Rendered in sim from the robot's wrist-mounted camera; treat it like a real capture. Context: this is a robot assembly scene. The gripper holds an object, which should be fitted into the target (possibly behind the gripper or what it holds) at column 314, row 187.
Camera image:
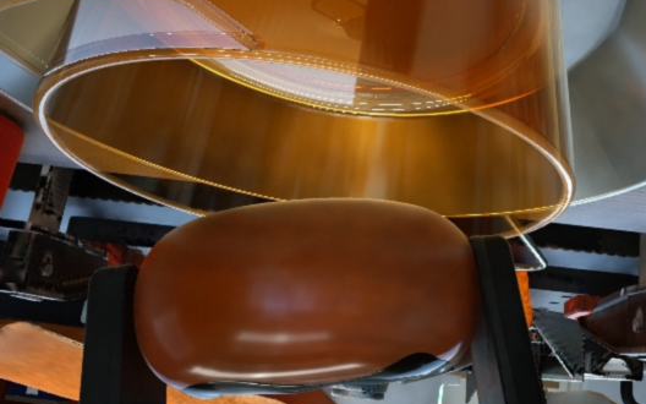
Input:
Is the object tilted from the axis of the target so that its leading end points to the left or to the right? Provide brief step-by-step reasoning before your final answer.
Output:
Leading end at (316, 225)
20 mm back along its center line: (320, 335)
If it were straight, that would be at (300, 334)
The difference has a component of 20.1 px to the right
At about 5.67 px/mm, that's 20.1 / 5.67 = 3.5 mm
Its tail end leans asin(3.5 / 20) = 10° that way, so its leading end points to the left
=> Left
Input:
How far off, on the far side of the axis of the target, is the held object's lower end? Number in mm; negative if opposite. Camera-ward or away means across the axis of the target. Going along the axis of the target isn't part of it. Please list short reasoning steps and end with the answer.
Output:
Leading end at (316, 225), target at (314, 187)
Gap along the axis ≈ 4.5 mm
Pushed straight in, it lands at (319, 202)
Its miss has a component of 14.5 px further from the camera
Scale that way ≈ 1.59 px/mm
Offset = 14.5 / 1.59 = 9.1 mm
=> +9.1
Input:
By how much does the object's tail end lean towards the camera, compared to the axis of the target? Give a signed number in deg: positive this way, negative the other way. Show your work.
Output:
If it were straight, the object would be seen about 76° from end-on
It's seen about 77° from end-on
Its tail end leans 77 - 76 = 1° further from the camera, so its leading end points nearer to the camera
=> -1
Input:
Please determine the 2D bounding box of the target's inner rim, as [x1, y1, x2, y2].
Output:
[45, 61, 562, 245]
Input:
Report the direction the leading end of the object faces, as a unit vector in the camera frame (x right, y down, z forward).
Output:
[-0.06, -0.98, 0.21]
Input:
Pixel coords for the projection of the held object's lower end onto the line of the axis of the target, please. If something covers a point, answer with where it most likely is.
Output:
(311, 212)
